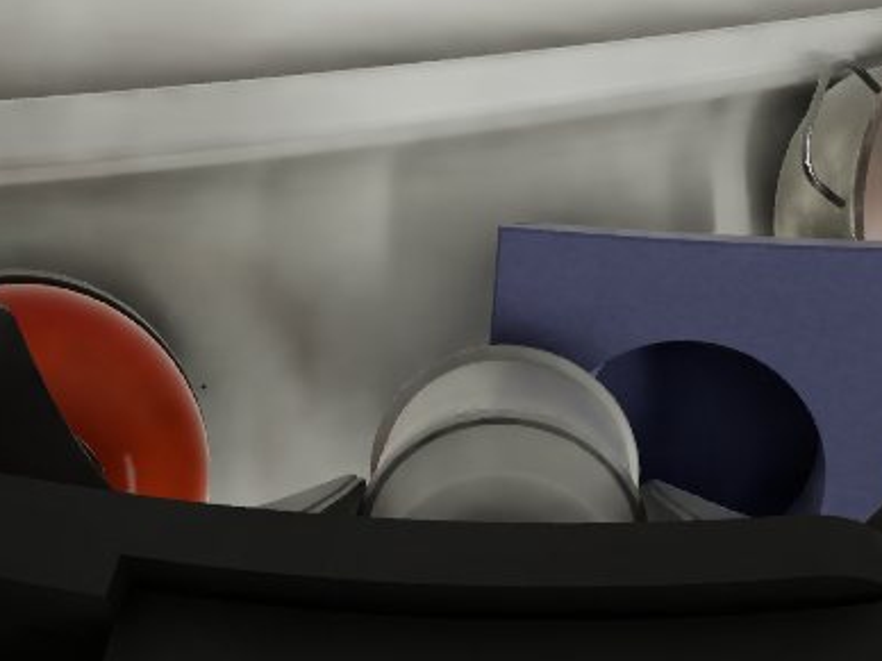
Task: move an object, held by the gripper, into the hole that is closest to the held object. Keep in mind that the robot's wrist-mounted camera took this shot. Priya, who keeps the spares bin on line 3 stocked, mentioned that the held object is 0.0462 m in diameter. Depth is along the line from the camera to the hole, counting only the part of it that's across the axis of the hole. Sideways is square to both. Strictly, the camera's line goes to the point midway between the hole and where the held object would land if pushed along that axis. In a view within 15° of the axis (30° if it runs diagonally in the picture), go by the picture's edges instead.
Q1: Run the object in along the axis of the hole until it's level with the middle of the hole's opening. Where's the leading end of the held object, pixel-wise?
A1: (513, 463)
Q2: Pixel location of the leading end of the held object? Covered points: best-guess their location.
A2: (504, 471)
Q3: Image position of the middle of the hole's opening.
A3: (681, 477)
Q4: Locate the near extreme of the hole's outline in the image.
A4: (763, 363)
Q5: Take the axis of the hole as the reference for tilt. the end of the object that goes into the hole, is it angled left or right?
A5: left
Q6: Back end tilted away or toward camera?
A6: toward
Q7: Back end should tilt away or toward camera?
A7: away
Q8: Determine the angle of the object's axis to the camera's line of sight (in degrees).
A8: 13
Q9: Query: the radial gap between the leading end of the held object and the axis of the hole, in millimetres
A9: 30.1
